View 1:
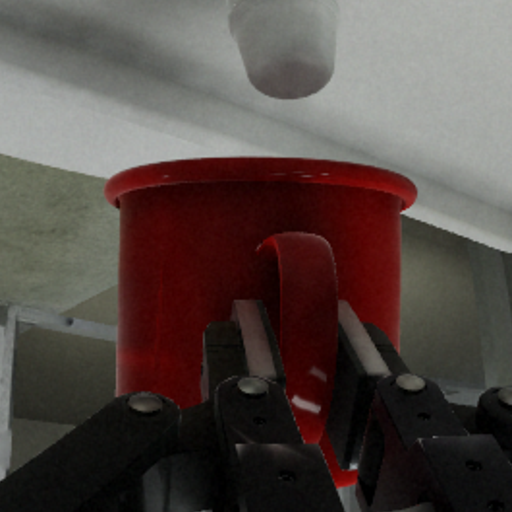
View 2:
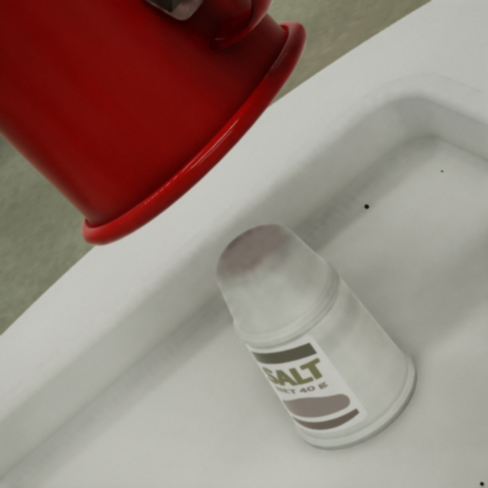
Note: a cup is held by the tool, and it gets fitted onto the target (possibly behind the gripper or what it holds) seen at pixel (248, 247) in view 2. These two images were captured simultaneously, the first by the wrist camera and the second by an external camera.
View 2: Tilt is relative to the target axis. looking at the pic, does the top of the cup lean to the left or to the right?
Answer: left

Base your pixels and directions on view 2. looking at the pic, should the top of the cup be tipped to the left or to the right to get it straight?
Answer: right

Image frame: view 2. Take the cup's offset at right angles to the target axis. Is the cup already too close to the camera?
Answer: No

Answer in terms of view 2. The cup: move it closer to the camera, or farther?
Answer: Closer

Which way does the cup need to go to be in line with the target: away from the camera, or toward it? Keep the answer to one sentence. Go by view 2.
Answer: It needs to go toward the camera.

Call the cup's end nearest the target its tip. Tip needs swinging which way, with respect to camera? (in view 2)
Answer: Away from the camera.

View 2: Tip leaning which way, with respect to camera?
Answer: Toward the camera.

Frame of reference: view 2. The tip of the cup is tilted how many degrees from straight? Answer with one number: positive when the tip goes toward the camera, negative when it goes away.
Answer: +13°

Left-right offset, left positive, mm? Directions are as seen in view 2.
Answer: -6.7 mm
